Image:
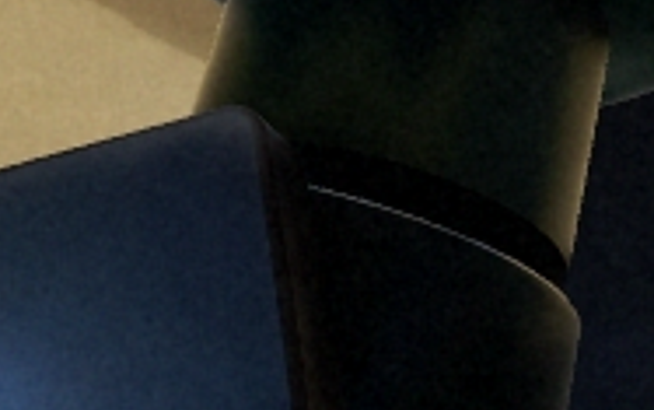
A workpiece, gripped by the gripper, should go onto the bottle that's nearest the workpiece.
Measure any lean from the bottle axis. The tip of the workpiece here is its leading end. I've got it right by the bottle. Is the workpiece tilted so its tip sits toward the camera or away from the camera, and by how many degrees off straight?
Tip toward the camera, 4°

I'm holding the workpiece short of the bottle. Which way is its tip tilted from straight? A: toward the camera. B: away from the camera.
A

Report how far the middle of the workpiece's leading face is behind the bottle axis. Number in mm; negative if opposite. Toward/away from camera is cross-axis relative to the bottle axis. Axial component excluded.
-0.3
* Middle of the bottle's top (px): (364, 228)
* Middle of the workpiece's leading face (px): (319, 257)
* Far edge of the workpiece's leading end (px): (308, 307)
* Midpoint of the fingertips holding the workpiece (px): (259, 249)
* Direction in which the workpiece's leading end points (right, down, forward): [0.27, -0.88, 0.40]
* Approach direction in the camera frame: [0.28, -0.85, 0.46]
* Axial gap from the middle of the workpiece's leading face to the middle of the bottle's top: 3.3 mm
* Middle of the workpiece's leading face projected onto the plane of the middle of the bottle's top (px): (330, 217)
